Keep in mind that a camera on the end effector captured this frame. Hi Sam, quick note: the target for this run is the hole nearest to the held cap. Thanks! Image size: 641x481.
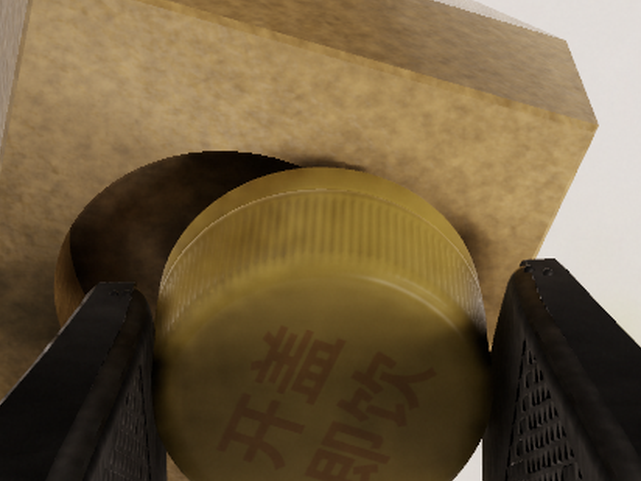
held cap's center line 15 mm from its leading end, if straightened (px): [320, 406]
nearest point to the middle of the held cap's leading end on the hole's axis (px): [226, 326]
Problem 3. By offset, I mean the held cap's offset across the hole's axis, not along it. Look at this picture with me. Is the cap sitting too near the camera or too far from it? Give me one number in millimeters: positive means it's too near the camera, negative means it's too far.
+2.6 mm
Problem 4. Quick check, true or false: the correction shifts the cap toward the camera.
False
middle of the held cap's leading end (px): [320, 308]
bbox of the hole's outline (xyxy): [54, 151, 399, 435]
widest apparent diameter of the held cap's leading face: 320 px
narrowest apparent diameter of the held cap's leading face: 267 px
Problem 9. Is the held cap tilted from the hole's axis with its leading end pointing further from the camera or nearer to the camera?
further
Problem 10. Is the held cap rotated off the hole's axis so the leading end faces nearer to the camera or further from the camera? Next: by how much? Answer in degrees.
further, 2°
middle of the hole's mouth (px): [228, 304]
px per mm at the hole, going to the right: 9.9
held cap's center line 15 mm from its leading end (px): [322, 402]
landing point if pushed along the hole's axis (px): [319, 287]
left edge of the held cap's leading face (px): [159, 302]
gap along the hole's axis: 3.8 mm
